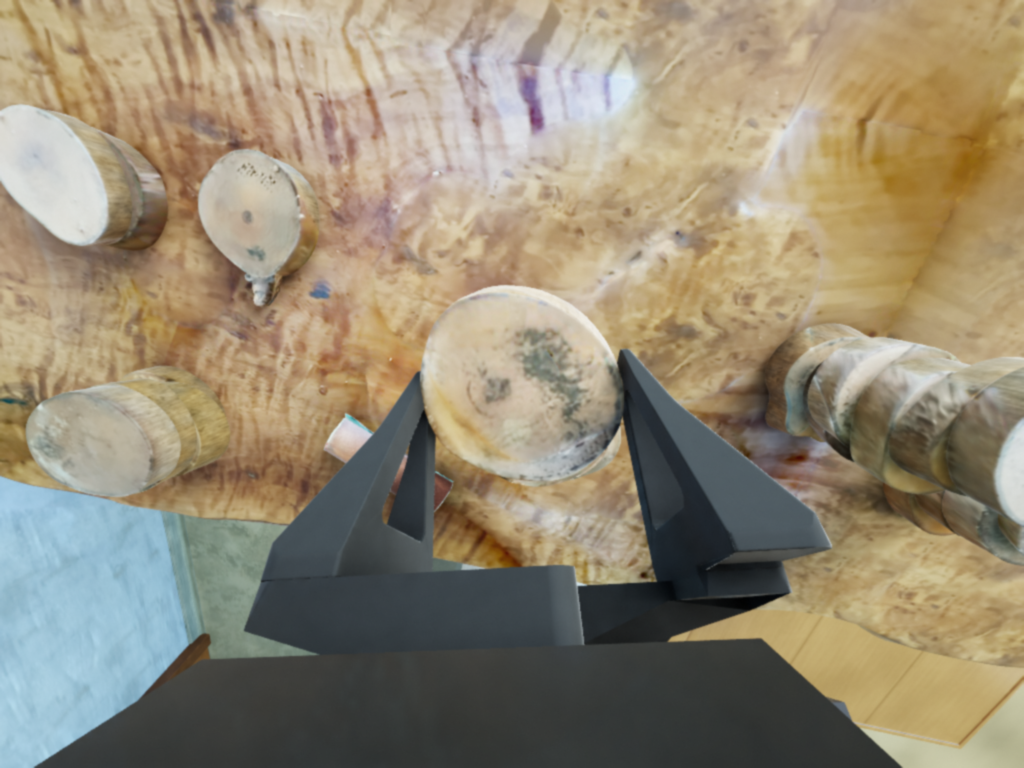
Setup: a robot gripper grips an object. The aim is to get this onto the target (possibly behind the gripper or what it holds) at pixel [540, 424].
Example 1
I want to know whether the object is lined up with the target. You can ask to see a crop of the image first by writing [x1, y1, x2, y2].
[340, 30, 830, 520]
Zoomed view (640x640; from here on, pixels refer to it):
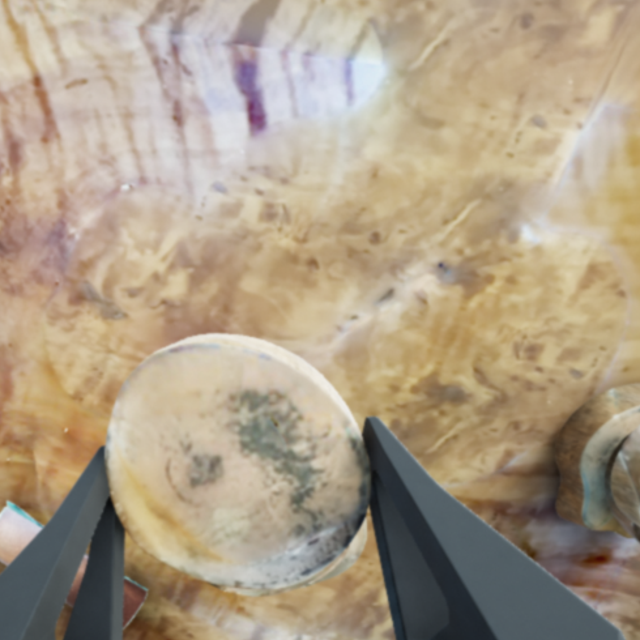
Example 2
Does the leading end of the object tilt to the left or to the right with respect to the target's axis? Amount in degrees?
1° left
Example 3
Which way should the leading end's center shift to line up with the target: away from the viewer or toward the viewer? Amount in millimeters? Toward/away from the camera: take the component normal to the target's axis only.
31.5 mm away
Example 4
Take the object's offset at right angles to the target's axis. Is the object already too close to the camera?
Yes
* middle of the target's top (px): (261, 515)
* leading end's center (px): (243, 449)
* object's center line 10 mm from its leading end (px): (244, 459)
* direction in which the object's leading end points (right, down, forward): [0.03, -0.35, 0.94]
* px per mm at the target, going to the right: 2.6
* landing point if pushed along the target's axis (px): (244, 435)
